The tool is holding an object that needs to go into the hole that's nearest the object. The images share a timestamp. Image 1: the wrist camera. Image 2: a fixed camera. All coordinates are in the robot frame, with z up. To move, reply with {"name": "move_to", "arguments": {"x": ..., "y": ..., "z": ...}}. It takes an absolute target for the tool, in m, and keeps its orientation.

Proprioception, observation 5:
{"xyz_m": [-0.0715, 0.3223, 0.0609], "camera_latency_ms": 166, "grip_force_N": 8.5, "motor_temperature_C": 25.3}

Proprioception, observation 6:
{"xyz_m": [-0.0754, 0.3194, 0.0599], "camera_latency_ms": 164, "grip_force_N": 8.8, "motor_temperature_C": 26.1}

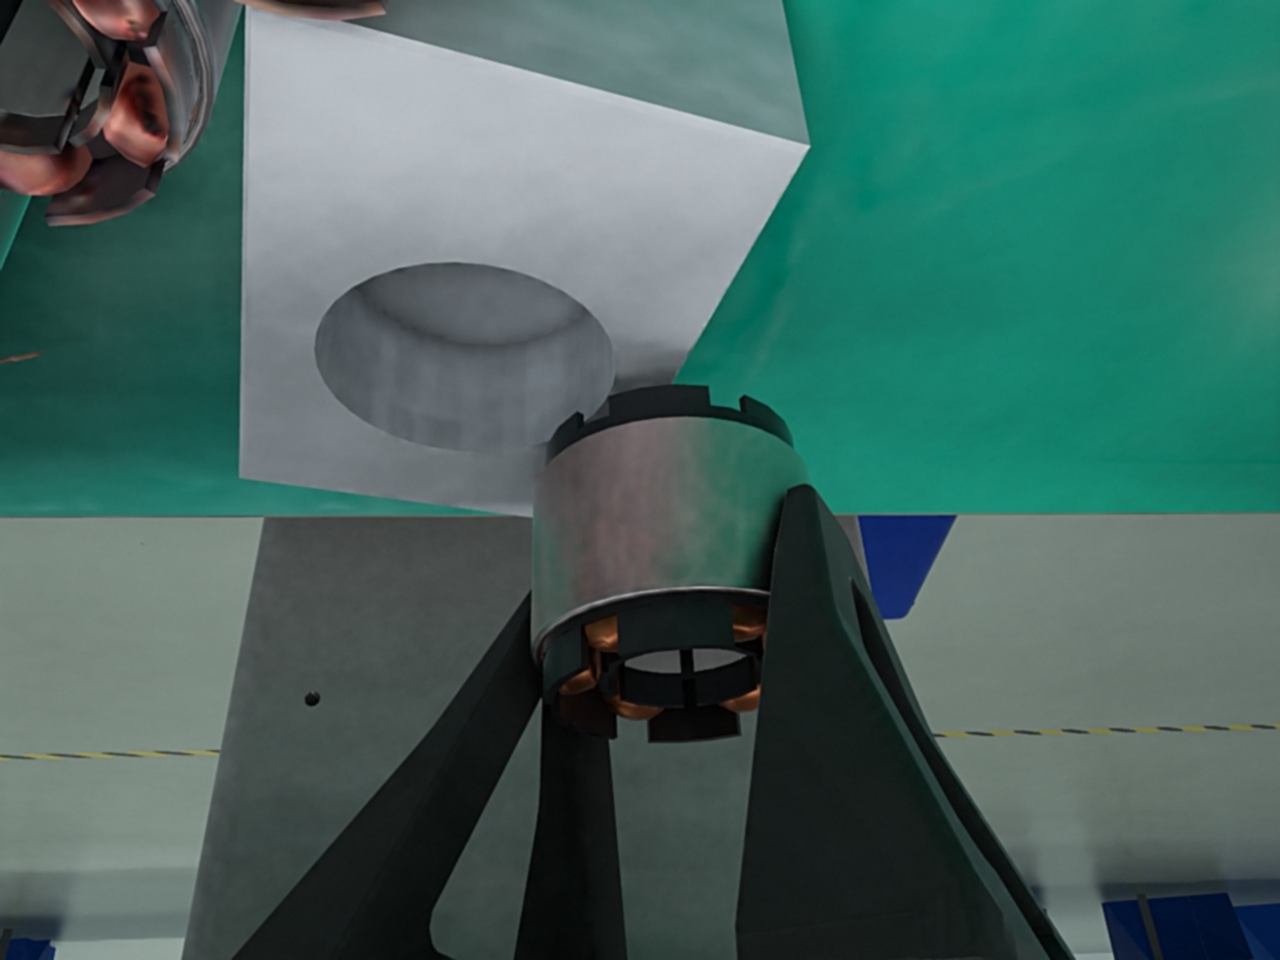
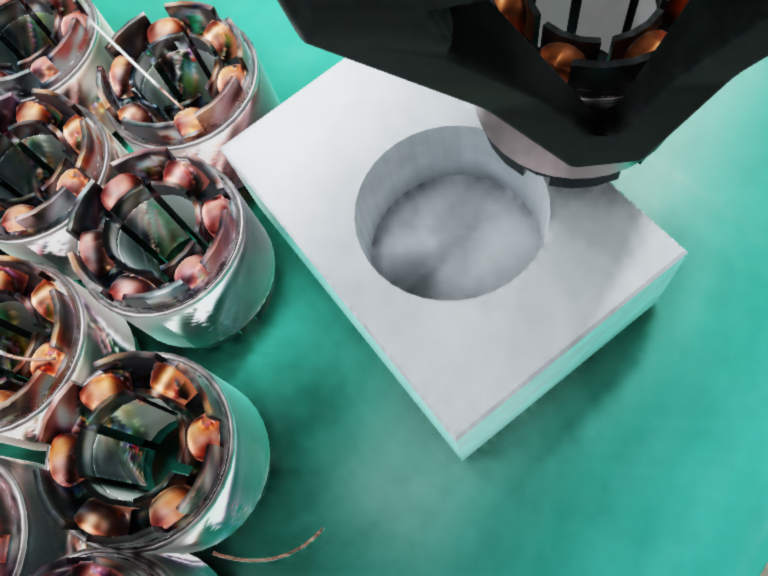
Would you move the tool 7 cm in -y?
{"name": "move_to", "arguments": {"x": -0.0754, "y": 0.2494, "z": 0.0599}}
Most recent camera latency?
164 ms
